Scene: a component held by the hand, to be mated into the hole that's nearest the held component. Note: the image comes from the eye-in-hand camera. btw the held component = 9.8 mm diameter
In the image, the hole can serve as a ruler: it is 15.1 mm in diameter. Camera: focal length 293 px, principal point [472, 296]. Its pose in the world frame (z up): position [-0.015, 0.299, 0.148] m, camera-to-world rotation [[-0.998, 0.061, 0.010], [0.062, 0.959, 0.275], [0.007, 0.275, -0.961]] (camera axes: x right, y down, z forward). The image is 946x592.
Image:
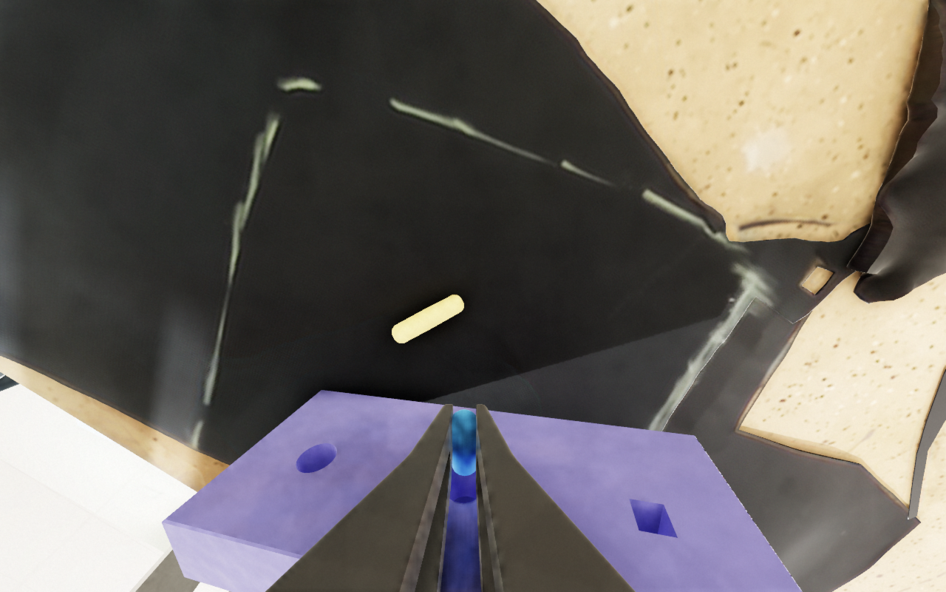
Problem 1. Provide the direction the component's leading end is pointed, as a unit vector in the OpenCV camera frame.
[0.01, 0.91, 0.42]

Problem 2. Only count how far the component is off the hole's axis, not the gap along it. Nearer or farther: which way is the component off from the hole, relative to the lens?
Farther

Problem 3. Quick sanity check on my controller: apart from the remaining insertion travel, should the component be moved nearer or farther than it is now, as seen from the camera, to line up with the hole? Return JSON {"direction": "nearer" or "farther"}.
{"direction": "nearer"}

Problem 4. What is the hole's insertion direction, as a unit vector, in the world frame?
[0.04, 1.00, 0.00]

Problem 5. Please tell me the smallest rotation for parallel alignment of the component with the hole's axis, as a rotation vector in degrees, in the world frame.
[9, 0, 1]

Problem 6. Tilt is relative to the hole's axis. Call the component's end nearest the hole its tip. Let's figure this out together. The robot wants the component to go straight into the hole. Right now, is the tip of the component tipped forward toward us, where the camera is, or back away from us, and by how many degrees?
Back away from us, 9 degrees.

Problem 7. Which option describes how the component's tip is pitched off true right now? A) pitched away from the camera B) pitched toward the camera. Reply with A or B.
A

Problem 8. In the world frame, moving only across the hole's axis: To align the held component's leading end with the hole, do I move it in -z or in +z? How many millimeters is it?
+z, 4 mm

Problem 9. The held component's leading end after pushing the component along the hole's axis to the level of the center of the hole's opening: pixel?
[465, 474]

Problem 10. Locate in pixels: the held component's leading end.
[465, 466]

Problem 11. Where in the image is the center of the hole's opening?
[464, 483]

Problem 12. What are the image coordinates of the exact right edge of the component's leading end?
[477, 465]
